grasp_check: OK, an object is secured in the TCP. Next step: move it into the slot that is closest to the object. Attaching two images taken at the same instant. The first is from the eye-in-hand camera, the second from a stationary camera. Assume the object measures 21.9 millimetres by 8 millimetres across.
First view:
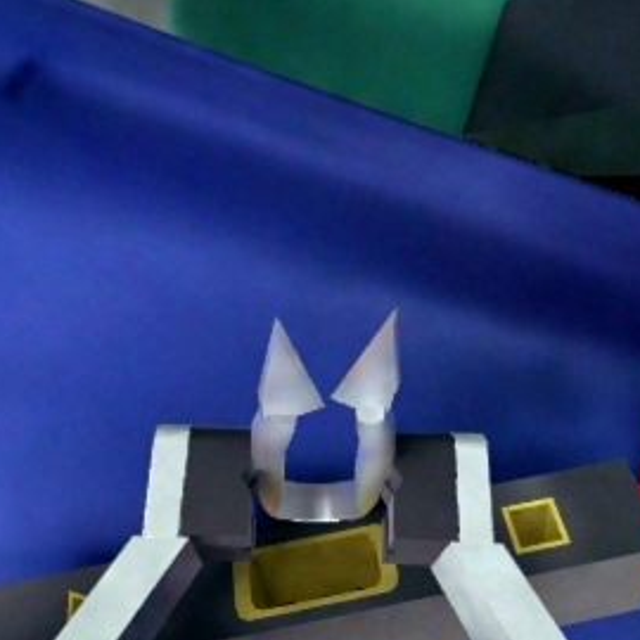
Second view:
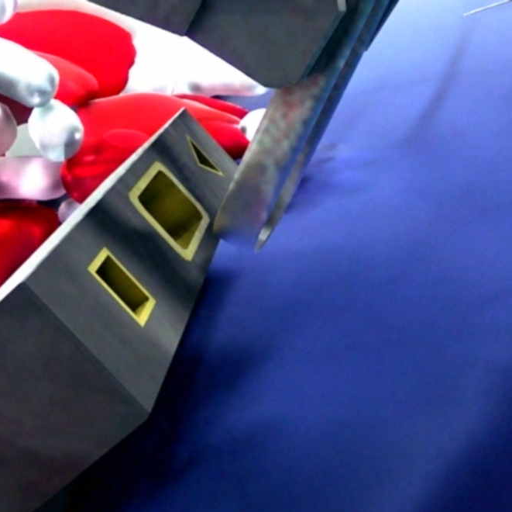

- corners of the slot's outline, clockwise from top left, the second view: [160, 167], [204, 215], [185, 252], [135, 199]
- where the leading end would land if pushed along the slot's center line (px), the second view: [216, 262]
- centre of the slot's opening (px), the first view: [314, 570]

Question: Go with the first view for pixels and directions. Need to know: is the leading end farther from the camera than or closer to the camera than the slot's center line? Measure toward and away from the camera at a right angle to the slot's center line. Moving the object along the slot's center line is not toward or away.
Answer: farther

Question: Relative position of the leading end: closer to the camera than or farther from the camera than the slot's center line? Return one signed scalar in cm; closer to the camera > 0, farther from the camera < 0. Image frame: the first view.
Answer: -1.21
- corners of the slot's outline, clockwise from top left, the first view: [247, 556], [372, 531], [383, 585], [252, 612]
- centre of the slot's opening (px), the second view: [172, 207]

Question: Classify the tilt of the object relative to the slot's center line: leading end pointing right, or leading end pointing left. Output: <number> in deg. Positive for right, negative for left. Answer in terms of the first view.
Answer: -3

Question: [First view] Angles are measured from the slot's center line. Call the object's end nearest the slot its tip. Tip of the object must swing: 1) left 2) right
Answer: 2
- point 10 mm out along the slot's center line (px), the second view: [212, 171]

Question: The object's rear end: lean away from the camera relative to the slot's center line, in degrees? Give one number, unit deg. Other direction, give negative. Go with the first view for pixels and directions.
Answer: -24

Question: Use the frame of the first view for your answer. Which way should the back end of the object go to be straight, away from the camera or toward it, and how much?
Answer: Away from the camera, 24 degrees.
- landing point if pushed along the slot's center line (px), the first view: [320, 516]
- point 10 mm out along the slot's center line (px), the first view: [307, 546]

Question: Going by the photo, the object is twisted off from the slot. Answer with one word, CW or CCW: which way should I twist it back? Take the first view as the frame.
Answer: CCW

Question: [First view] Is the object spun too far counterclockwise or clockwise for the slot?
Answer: Clockwise
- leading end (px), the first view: [317, 503]

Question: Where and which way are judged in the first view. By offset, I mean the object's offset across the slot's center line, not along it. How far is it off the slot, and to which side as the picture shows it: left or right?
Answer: 4.2 mm to the right
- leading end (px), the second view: [237, 243]
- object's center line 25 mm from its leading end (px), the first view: [319, 478]
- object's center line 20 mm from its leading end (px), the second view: [284, 145]

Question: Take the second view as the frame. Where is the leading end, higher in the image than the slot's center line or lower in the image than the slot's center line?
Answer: lower

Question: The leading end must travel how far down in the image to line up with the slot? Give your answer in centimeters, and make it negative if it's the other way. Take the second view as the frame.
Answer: -1.27
